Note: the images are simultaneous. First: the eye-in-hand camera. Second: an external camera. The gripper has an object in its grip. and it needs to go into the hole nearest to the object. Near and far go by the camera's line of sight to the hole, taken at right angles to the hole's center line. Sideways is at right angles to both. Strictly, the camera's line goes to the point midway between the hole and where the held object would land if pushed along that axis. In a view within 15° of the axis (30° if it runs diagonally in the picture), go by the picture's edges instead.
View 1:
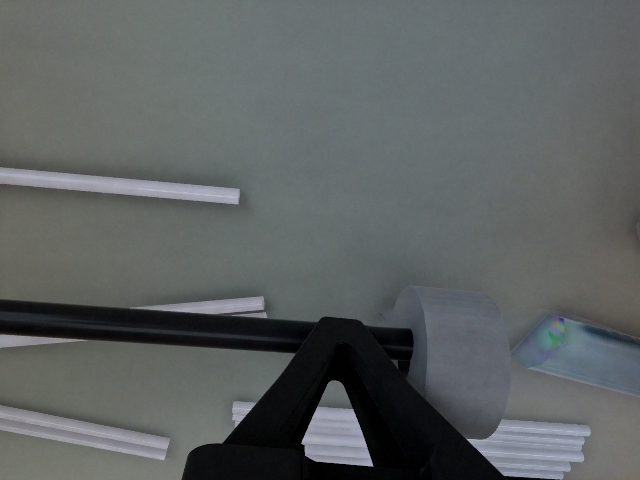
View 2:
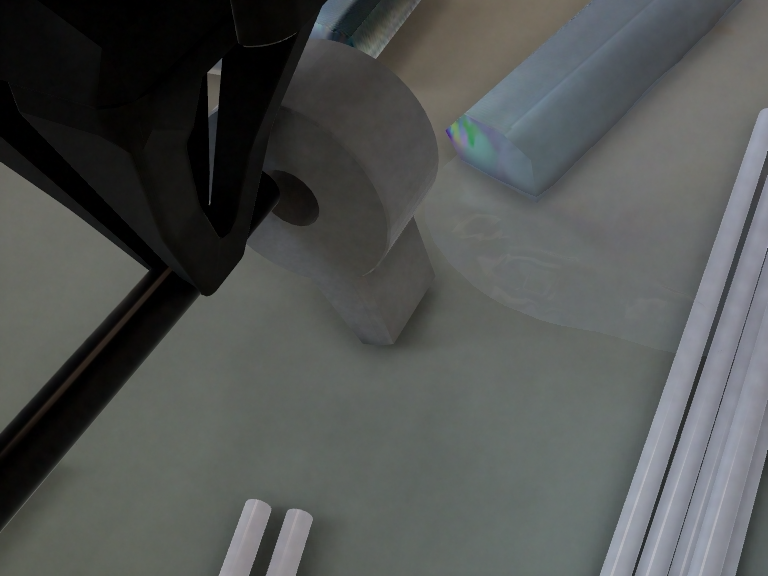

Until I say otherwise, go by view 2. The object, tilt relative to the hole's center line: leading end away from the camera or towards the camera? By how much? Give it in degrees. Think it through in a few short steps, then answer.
Leading end at [259, 187]
50 mm back along its center line: [129, 334]
If it were straight, that would be at [128, 336]
The difference has a component of 1.8 px towards the camera
At about 2.18 px/mm, that's 1.8 / 2.18 = 0.8 mm
Its rear end leans asin(0.8 / 50) = 1° that way, so its leading end points away from the camera
So: away, 1°
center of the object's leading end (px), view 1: [408, 344]
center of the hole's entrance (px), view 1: [403, 357]
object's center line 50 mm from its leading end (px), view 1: [266, 334]
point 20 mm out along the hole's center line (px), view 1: [349, 352]
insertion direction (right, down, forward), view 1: [0.99, 0.10, 0.09]
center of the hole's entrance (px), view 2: [288, 198]
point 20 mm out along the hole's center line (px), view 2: [242, 254]
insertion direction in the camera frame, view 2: [0.44, -0.67, 0.60]
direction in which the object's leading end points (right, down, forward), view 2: [0.44, -0.66, 0.61]
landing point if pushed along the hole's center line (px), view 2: [259, 186]
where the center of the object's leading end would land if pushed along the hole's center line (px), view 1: [409, 344]
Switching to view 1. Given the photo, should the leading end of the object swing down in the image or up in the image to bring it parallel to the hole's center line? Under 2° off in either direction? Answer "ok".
ok
